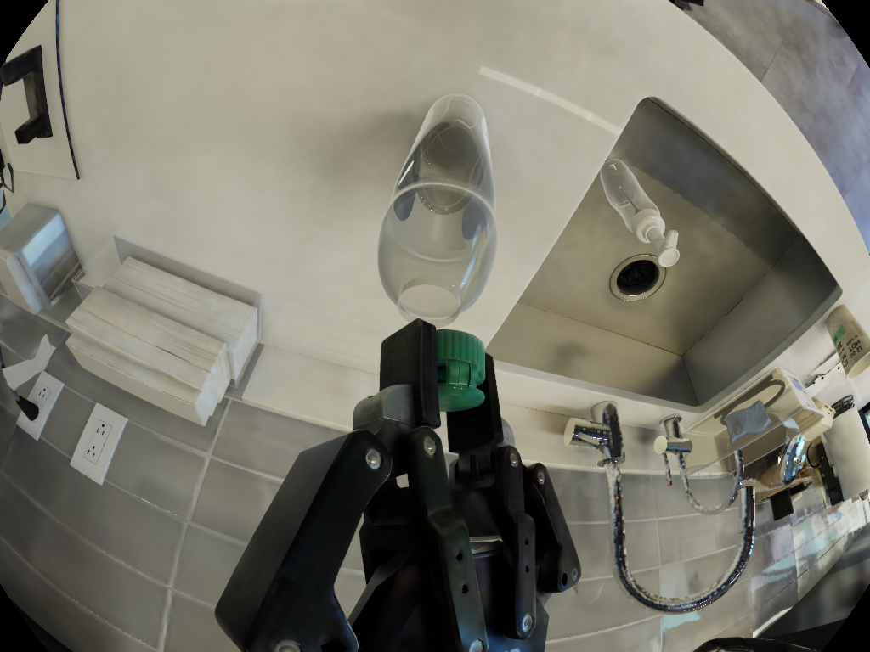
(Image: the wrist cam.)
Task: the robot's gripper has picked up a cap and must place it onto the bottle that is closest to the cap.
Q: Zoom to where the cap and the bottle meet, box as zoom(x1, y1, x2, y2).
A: zoom(350, 220, 540, 410)
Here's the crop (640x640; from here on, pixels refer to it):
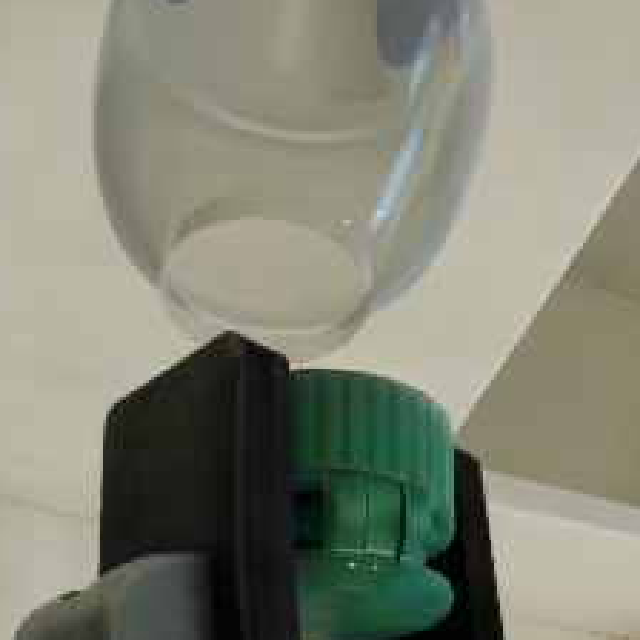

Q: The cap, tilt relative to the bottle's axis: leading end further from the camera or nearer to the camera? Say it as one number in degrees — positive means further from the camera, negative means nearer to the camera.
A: -11

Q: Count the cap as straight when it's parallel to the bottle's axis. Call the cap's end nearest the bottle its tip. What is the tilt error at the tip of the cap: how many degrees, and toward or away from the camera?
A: 11° toward the camera

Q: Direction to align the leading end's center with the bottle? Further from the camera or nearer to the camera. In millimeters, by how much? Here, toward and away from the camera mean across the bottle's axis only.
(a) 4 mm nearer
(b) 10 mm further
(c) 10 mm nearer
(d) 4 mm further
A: c

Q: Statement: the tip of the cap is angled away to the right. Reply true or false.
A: false

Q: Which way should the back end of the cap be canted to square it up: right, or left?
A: It should be canted left.
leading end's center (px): (318, 432)
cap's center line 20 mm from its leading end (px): (316, 604)
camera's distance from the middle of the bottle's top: 13.2 cm
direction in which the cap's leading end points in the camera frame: [0.02, -0.87, 0.50]
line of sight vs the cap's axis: 64°
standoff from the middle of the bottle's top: 14 mm
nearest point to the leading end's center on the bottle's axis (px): (254, 364)
